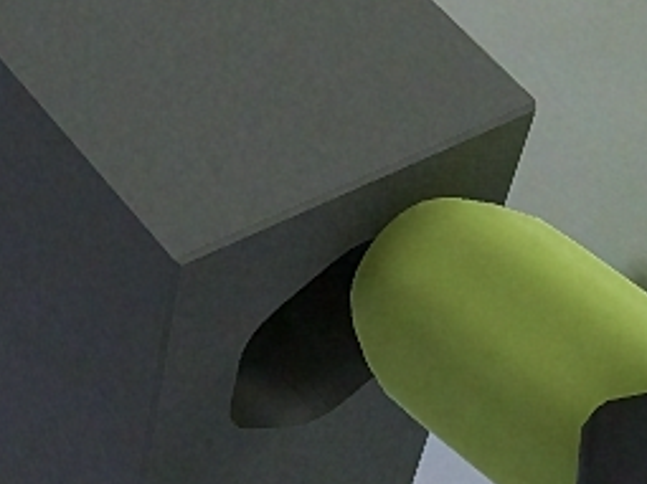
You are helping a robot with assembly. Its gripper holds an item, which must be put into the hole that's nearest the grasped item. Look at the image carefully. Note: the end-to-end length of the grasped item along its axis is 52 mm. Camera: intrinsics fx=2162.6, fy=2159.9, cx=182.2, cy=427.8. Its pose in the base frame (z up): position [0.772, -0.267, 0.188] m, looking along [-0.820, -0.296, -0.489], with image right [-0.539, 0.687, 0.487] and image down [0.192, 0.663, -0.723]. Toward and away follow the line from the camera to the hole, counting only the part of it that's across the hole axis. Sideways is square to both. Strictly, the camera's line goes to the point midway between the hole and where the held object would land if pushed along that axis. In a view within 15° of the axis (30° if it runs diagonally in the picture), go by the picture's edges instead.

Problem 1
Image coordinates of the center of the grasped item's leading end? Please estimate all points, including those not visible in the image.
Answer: (402,260)
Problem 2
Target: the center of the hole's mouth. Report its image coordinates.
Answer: (339,334)
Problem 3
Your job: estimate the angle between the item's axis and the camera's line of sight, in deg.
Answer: 59.4 deg
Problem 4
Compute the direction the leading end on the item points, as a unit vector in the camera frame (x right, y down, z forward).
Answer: [-0.63, -0.56, 0.53]
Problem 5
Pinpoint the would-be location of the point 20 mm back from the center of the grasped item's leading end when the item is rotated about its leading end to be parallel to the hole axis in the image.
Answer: (544,412)
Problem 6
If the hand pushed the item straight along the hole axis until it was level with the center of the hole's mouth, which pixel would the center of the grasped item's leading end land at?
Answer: (395,253)
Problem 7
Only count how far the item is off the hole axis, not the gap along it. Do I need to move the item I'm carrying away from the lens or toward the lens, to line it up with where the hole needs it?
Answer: I need to move it away from the lens.
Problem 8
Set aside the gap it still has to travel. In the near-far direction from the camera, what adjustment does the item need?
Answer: Move it farther from the camera.
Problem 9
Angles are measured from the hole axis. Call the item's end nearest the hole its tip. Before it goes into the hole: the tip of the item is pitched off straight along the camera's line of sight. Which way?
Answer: Away from the lens
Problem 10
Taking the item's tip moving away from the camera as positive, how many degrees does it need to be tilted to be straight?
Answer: -4.5°
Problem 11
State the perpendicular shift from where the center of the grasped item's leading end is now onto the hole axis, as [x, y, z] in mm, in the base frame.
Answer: [-0.1, 0.0, -9.9]
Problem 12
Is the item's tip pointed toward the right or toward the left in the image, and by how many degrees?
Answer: Toward the left, 8.1°
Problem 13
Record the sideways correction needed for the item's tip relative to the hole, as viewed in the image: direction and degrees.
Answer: Right, 8.1°
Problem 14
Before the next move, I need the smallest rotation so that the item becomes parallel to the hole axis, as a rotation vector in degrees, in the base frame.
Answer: [-9, 2, 0]
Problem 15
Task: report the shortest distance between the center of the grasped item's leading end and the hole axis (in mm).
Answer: 9.9 mm
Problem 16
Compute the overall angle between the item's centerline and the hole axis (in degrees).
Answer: 9.2 deg
